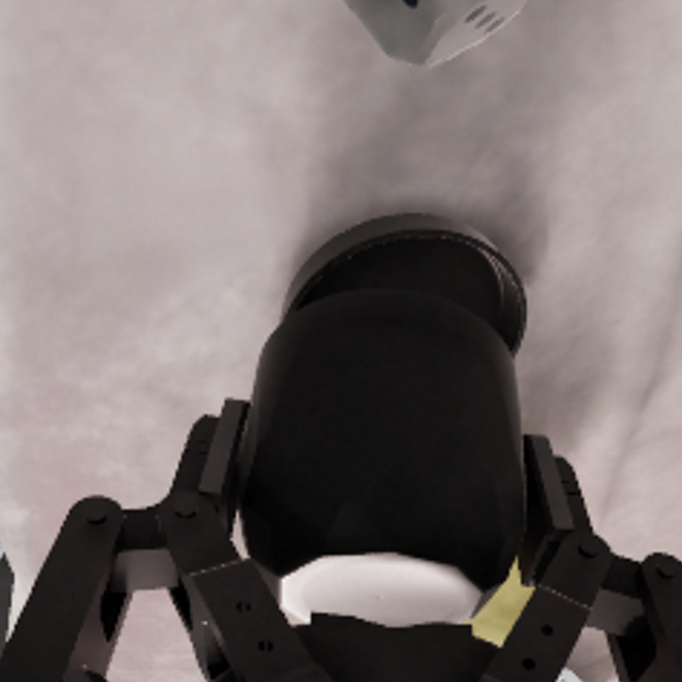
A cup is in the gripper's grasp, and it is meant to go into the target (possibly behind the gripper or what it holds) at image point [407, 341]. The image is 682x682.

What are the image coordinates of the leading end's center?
(386, 390)
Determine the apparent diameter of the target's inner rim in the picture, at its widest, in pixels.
240 px
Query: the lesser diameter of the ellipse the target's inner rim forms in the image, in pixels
181 px
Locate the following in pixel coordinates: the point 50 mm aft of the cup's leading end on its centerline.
(381, 538)
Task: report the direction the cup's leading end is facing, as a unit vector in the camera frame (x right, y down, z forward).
[0.00, -0.59, 0.81]
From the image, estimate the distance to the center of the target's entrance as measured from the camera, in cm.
22.3 cm
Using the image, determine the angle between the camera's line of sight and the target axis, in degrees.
41 degrees
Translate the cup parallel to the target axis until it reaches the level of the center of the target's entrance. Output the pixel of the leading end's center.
(369, 337)
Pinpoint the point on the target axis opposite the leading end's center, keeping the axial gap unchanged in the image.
(427, 393)
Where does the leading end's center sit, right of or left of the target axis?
Left
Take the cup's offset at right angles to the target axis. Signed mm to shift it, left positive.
-11.2 mm
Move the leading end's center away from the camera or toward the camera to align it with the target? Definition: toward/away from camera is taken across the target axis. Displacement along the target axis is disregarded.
Away
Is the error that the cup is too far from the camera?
No
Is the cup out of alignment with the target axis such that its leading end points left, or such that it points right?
Right
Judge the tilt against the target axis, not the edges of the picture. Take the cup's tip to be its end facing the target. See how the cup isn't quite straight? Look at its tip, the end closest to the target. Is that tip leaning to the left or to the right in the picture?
Right
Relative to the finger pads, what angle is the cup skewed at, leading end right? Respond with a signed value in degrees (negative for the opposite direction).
0
